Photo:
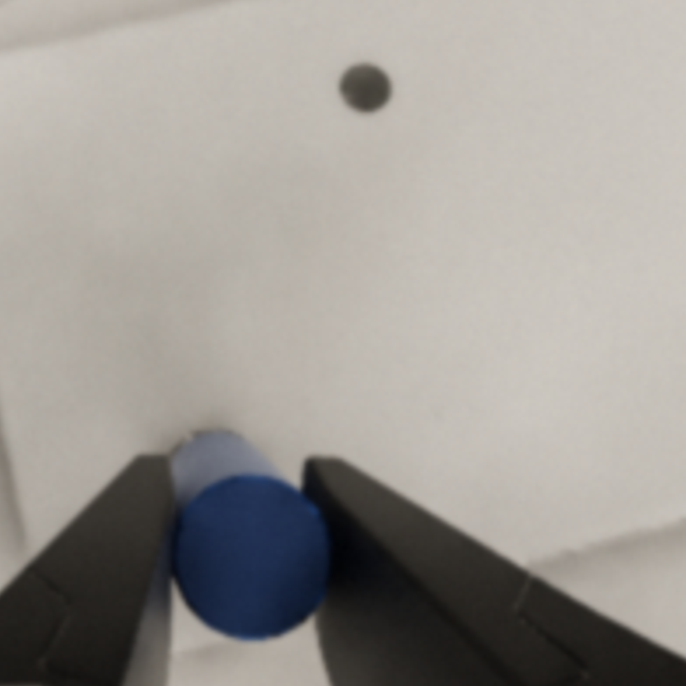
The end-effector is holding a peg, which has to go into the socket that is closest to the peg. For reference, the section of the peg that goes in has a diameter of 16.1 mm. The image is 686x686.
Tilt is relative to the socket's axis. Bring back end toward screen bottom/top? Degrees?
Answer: Toward screen top, 5°
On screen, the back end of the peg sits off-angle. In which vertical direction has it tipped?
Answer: Down
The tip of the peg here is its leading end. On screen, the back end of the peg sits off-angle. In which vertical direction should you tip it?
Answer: Up
